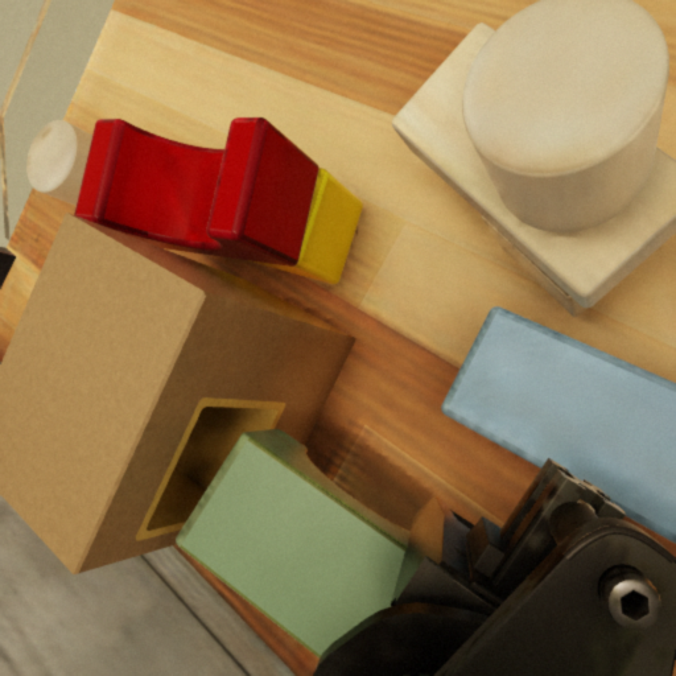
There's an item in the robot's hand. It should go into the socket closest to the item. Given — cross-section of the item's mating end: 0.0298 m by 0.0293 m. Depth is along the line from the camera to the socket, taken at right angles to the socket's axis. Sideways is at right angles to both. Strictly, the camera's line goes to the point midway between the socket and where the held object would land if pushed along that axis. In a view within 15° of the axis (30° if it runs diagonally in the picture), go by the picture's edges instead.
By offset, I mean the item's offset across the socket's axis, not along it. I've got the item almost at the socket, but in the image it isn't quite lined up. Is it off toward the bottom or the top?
bottom
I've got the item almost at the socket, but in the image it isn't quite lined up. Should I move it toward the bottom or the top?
top
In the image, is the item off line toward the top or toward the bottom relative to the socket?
Toward the bottom
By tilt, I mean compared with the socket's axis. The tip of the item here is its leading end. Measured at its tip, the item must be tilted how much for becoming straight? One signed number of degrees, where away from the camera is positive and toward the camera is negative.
+14.0°
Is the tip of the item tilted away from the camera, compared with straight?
No
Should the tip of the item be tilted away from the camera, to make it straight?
Yes
